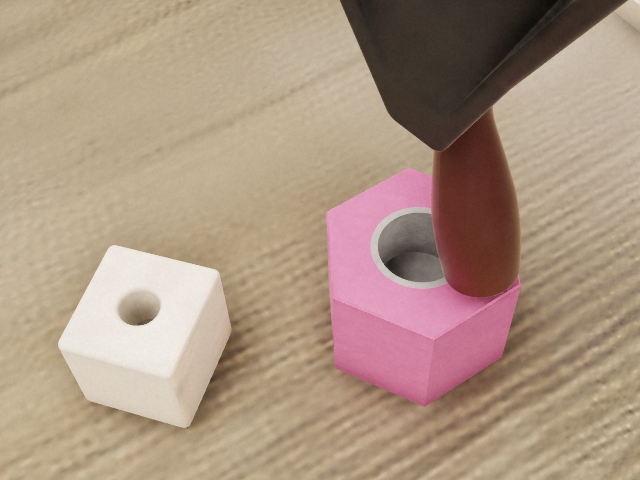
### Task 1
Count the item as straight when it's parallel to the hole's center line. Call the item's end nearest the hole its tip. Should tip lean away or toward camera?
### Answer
away

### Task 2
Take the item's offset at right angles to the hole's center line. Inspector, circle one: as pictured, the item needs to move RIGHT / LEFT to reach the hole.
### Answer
Left

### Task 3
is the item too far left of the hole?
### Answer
no

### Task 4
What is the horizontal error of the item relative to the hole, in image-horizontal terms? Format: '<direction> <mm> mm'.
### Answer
right 14.4 mm

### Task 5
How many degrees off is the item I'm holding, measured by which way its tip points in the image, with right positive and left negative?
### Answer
10°

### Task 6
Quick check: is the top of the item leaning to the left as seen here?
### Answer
Yes.

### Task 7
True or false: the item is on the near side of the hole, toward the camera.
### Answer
True

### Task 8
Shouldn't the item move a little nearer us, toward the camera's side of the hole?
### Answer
No

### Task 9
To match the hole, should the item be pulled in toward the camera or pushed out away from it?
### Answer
Pushed out
